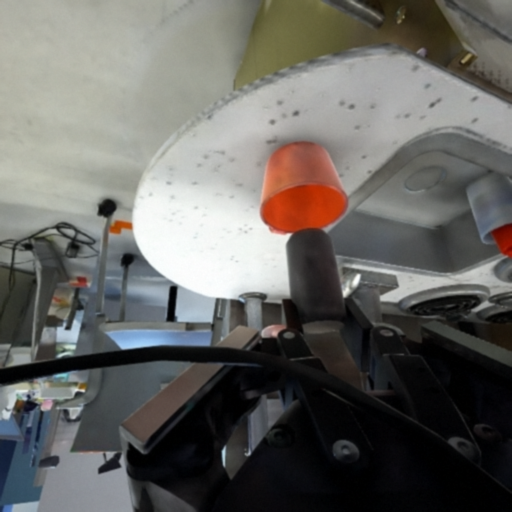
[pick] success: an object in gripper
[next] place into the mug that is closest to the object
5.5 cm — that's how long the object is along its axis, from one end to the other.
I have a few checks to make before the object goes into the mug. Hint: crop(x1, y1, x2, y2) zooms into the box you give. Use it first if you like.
crop(180, 120, 440, 380)
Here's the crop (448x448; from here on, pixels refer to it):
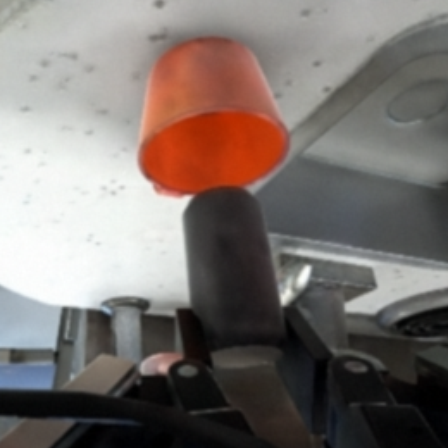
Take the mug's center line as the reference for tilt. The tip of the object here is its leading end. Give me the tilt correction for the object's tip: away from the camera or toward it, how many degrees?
Toward the camera, 3°
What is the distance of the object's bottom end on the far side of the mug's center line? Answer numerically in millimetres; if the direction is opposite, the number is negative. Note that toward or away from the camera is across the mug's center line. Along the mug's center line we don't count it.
-3.4
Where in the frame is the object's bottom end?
(220, 205)
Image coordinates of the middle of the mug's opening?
(212, 157)
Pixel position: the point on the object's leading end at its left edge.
(185, 210)
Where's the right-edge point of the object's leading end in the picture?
(256, 200)
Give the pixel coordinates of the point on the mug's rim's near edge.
(207, 113)
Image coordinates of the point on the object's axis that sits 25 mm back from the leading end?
(229, 268)
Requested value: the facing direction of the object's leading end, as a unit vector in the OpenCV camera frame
[-0.03, -0.87, 0.50]
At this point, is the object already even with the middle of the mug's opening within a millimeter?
No
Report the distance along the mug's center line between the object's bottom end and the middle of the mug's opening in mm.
22.7 mm
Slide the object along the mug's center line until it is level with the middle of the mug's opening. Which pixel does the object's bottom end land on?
(213, 152)
